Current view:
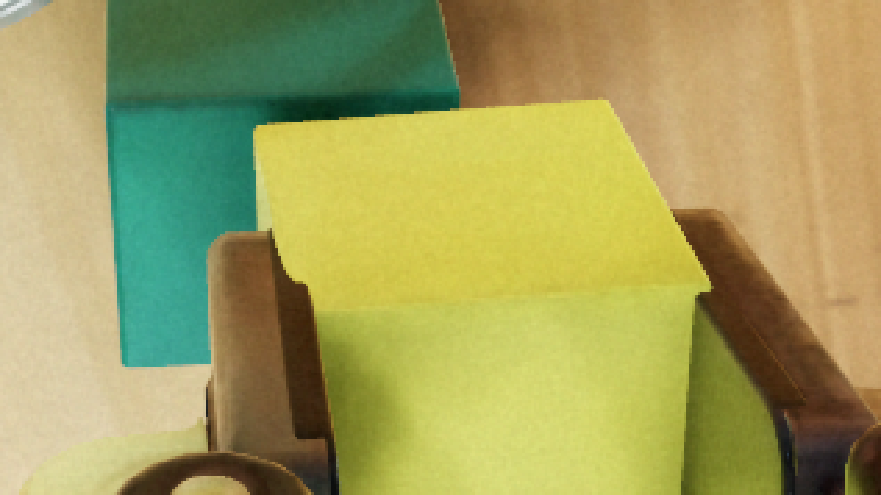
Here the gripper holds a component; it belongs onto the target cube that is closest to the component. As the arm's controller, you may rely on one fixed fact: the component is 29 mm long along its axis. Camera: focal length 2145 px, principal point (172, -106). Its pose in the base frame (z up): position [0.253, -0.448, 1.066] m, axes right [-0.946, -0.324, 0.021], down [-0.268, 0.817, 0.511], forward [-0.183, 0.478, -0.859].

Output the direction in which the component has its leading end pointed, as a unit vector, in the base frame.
[-0.02, 0.18, -0.98]

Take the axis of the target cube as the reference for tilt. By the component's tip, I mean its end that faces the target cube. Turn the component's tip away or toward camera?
toward

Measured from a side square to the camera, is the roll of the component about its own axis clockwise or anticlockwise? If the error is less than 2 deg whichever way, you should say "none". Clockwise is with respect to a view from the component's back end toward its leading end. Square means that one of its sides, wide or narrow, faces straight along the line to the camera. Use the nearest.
clockwise

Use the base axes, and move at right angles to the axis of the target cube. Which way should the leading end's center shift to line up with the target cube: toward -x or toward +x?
+x

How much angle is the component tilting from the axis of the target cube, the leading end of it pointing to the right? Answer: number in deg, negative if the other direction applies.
-4

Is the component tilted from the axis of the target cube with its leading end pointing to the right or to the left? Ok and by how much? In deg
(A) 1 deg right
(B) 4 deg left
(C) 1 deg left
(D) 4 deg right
B

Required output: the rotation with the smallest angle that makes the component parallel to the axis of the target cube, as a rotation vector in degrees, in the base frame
[-10, -1, 0]

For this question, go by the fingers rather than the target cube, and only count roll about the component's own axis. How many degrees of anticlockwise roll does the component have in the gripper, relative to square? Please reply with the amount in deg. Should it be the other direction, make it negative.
1

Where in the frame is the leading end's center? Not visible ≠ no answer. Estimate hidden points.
(433, 264)

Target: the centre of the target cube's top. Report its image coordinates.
(284, 237)

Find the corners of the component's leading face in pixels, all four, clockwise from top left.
(252, 122), (608, 95), (602, 398), (266, 425)

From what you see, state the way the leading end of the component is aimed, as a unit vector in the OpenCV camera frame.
[-0.06, -0.35, 0.93]

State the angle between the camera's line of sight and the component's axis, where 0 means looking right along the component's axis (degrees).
32 deg

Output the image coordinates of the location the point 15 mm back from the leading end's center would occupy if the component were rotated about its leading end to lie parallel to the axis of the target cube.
(457, 393)

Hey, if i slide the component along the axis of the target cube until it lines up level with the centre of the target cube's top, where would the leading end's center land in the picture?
(425, 225)
